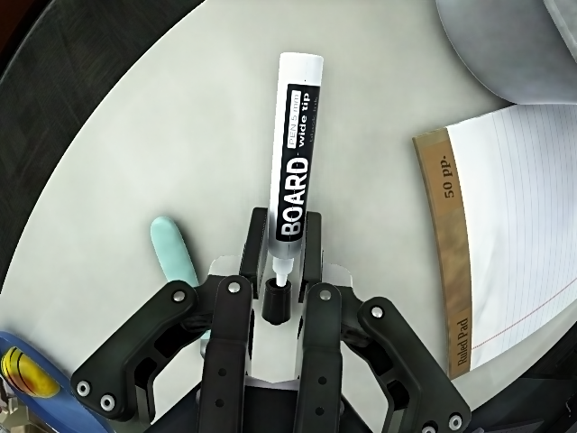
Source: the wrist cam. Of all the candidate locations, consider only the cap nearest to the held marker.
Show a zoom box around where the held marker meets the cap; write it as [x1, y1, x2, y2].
[230, 210, 330, 310]
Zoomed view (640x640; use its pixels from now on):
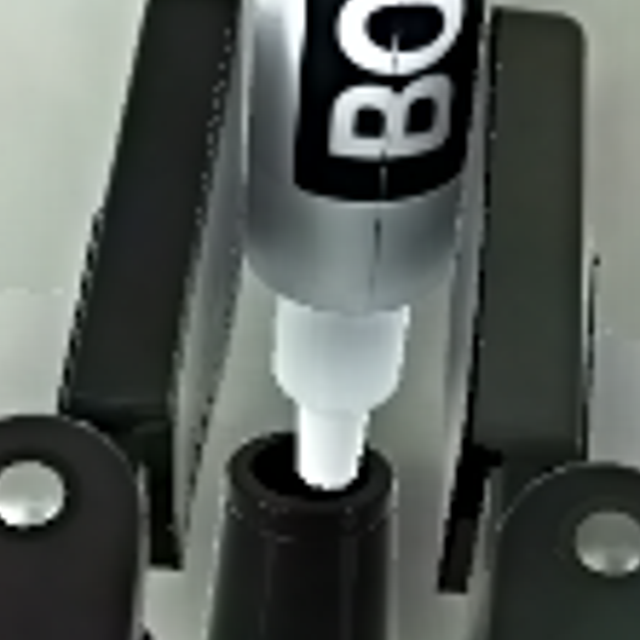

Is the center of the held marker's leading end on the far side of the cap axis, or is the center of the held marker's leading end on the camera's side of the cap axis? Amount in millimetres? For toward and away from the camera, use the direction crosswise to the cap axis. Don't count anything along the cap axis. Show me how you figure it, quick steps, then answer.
Leading end at (327, 475), cap at (310, 468)
Gap along the axis ≈ 2.9 mm
Pushed straight in, it lands at (324, 503)
Its miss has a component of 33.5 px towards the camera
Scale that way ≈ 5.63 px/mm
Offset = 33.5 / 5.63 = 6.0 mm
=> Camera's side, 6.0 mm

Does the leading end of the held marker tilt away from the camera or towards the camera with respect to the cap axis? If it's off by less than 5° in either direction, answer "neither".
Away

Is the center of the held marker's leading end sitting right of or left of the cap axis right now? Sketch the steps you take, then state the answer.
Leading end at (327, 475), cap at (310, 468)
Gap along the axis ≈ 2.9 mm
Pushed straight in, it lands at (324, 503)
Its miss has a component of 16.6 px right
Scale that way ≈ 11.23 px/mm
Offset = 16.6 / 11.23 = 1.5 mm
=> Right
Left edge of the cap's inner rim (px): (250, 464)
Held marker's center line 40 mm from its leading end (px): (363, 79)
